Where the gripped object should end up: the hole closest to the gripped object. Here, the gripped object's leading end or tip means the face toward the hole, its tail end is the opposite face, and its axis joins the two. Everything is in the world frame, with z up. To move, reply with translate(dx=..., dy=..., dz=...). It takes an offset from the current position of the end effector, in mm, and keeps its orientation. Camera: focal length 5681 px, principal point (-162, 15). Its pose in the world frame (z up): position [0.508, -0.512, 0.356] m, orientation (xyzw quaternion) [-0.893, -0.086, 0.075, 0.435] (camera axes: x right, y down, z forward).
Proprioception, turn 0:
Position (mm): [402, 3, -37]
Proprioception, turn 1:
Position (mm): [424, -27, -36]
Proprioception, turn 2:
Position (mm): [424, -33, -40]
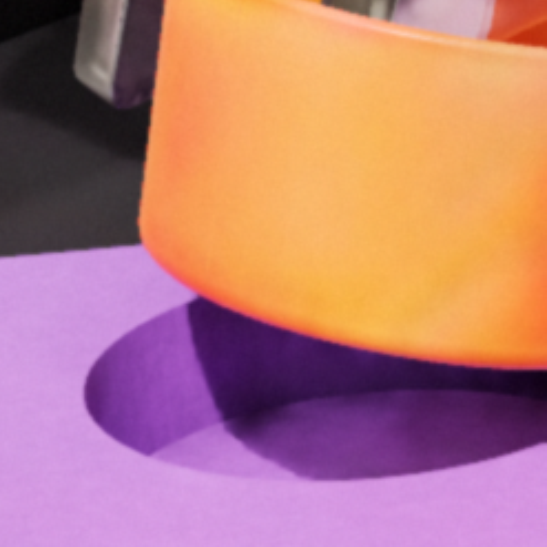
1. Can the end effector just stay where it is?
translate(dx=0, dy=0, dz=0)

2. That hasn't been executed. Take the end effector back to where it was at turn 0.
translate(dx=-22, dy=36, dz=3)
